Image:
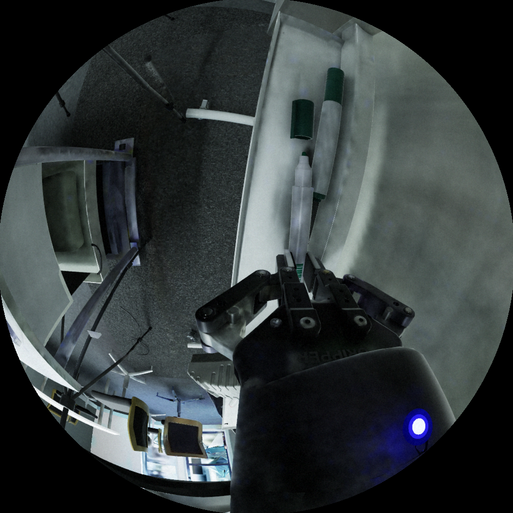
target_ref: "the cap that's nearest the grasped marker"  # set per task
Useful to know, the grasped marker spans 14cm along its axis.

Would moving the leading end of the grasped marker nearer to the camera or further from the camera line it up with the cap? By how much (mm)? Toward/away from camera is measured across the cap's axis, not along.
Unclear from this view: somewhere between 7 mm nearer and 11 mm further. A closer look or another angle would help.
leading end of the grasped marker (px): [304, 151]
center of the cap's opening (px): [302, 137]
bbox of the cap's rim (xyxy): [293, 135, 310, 139]
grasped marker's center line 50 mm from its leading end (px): [301, 210]
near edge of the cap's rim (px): [302, 136]
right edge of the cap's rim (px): [310, 138]
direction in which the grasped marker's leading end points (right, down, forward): [0.01, -0.92, -0.39]
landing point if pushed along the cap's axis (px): [305, 137]
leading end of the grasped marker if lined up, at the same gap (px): [301, 151]
